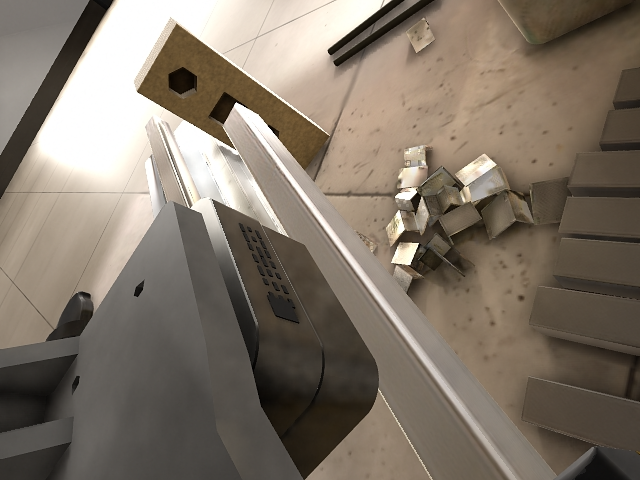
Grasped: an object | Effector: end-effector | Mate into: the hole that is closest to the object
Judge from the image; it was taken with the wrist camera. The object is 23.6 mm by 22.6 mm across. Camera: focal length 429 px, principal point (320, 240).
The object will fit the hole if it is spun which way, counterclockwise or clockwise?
clockwise
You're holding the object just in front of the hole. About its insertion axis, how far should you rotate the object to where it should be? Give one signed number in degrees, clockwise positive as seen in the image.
+5°
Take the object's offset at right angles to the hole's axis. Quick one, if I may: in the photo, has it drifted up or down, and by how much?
Up, 10.2 mm
